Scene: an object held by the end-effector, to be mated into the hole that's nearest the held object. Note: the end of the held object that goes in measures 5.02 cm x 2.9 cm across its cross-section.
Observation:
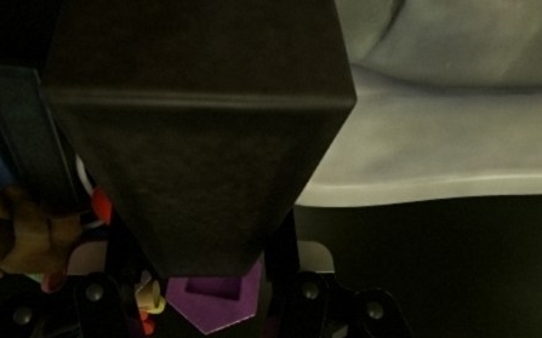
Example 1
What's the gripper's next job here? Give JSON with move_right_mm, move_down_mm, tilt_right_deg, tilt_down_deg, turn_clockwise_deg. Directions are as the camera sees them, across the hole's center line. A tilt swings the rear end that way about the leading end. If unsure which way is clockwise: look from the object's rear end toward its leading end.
{"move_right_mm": 10.4, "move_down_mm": -8.5, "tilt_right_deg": 0, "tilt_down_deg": -1, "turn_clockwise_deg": 10}

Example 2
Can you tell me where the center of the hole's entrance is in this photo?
[214, 280]

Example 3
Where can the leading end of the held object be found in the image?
[204, 254]

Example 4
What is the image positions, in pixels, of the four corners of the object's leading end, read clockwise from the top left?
[162, 231], [244, 231], [247, 277], [160, 278]

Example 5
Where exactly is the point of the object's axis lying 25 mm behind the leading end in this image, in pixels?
[204, 239]

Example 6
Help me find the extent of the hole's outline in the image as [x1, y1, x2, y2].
[184, 259, 244, 301]

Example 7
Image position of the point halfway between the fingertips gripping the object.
[203, 177]

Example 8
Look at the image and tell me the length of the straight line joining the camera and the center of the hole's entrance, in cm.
26.5 cm

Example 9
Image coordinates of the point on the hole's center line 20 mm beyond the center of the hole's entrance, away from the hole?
[215, 274]

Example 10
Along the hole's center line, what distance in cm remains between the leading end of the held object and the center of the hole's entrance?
Unclear from nearly end-on: roughly 8.1 to 10.9 cm. A side view would help.

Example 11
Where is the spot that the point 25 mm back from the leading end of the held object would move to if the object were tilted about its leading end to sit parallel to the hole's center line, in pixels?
[204, 238]

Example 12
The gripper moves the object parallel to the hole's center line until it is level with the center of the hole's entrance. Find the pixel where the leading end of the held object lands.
[203, 288]
